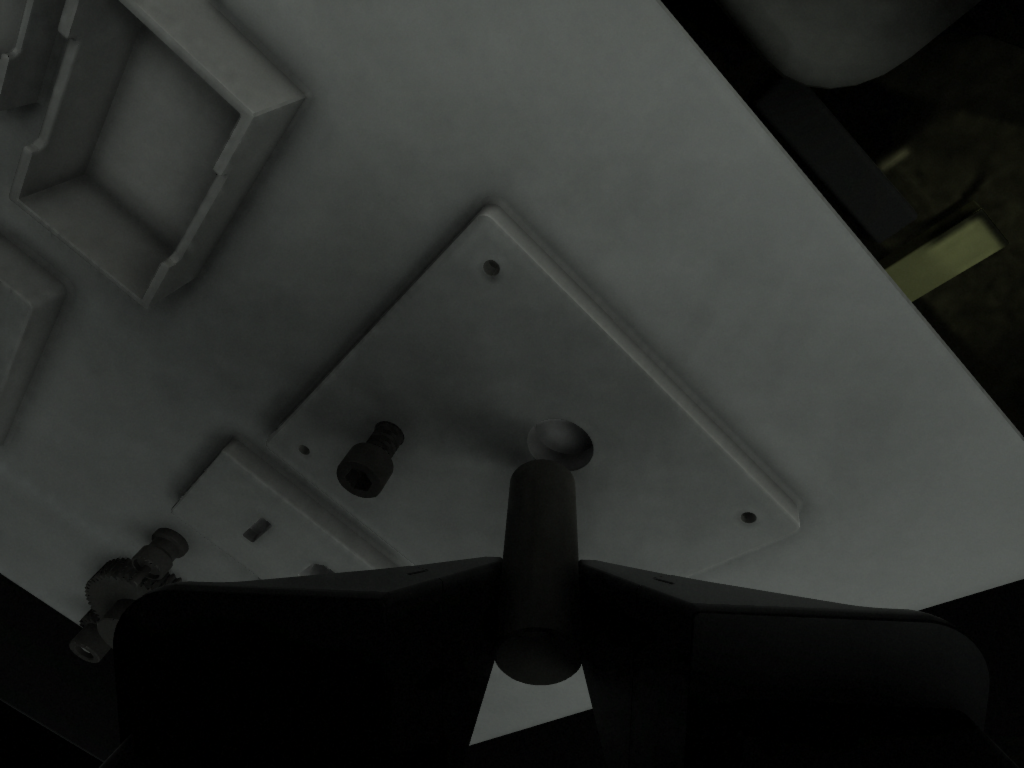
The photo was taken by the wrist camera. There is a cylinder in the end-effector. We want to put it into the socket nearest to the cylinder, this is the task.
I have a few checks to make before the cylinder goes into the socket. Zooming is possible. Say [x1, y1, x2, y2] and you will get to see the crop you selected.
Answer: [360, 320, 740, 700]
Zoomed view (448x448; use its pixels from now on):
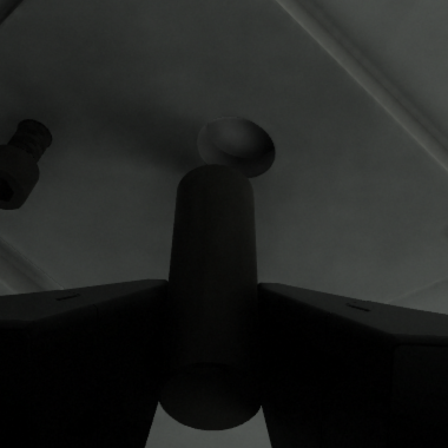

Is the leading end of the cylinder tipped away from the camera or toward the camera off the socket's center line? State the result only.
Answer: away

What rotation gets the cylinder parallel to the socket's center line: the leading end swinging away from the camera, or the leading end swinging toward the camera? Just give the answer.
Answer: toward

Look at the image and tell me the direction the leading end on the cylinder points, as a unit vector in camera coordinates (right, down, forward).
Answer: [0.06, -0.51, 0.86]

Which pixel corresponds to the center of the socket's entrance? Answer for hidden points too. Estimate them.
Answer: (235, 148)

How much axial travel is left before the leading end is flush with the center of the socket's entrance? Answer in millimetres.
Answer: 12.1 mm

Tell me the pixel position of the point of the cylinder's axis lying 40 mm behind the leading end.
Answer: (211, 350)

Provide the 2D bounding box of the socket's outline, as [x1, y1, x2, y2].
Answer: [197, 117, 274, 178]

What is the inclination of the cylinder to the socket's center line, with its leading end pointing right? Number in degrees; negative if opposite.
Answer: -10.7

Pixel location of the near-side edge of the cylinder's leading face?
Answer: (224, 163)

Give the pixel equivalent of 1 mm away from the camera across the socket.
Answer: 3.4

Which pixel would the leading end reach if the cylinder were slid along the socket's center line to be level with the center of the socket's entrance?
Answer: (227, 156)

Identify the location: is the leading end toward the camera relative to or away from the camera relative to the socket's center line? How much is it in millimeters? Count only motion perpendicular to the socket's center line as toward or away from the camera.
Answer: away, 2.9 mm

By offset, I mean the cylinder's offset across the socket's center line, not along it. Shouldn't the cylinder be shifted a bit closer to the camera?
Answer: Yes

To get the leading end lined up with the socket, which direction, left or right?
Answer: right

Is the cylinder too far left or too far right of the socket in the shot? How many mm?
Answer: Left, 1.2 mm

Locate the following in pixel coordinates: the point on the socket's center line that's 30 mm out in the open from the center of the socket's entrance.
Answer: (203, 249)

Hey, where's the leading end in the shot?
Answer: (215, 193)

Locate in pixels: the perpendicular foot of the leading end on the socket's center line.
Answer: (223, 185)

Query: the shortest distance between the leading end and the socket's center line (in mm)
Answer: 3.2 mm
